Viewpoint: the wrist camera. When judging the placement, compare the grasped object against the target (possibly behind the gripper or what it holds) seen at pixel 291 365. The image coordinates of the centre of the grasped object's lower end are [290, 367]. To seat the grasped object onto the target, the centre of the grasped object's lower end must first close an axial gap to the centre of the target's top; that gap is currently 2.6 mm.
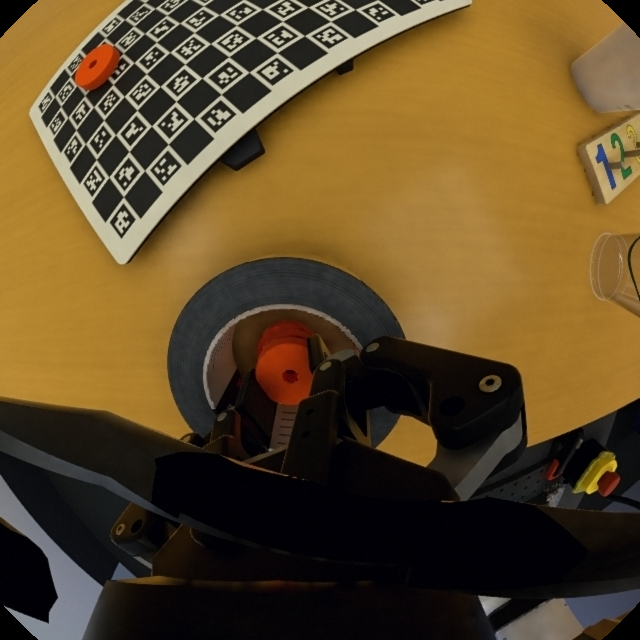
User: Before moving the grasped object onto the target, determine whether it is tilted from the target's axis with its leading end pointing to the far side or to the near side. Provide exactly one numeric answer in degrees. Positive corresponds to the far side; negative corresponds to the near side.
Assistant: -1
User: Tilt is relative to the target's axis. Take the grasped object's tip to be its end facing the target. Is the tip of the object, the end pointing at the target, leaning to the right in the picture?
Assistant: No
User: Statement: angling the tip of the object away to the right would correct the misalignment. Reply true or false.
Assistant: true
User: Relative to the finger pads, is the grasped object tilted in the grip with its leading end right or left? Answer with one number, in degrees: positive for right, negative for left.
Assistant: 0
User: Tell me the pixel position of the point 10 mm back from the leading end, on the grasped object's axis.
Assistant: [290, 376]
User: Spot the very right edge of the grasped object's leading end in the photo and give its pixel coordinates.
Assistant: [323, 371]
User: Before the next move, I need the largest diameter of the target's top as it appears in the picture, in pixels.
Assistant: 66 px
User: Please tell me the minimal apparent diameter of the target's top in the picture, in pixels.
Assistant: 59 px
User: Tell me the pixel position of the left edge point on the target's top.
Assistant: [258, 360]
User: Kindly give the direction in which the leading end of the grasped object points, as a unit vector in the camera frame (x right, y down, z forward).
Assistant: [-0.08, -0.30, 0.95]
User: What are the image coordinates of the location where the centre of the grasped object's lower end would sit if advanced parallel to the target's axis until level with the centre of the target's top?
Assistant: [290, 365]
